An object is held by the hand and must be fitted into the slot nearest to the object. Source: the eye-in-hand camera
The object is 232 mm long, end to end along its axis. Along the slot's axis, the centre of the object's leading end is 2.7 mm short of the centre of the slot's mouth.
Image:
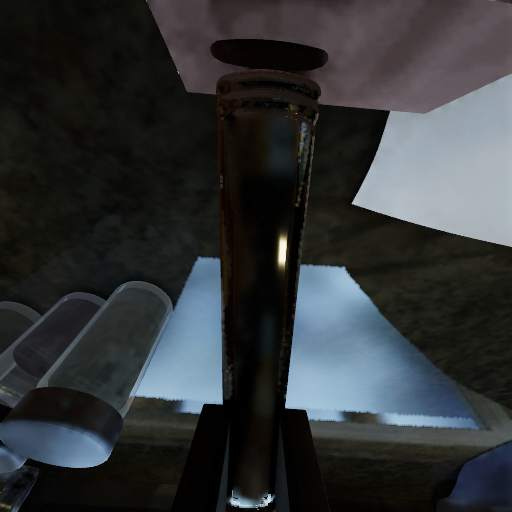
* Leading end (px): (269, 76)
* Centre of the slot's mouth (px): (269, 56)
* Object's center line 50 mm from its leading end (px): (258, 313)
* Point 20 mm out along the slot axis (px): (263, 165)
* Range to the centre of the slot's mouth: 6.1 cm
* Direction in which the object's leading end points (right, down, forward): [0.04, -0.99, -0.14]
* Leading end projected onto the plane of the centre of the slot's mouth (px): (270, 61)
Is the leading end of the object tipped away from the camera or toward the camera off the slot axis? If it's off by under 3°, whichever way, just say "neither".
Away
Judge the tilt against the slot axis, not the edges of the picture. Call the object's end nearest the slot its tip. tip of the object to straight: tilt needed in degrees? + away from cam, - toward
-4°
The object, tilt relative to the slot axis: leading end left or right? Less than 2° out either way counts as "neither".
neither
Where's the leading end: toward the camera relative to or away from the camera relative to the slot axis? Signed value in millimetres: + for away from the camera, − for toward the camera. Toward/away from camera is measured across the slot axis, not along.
2
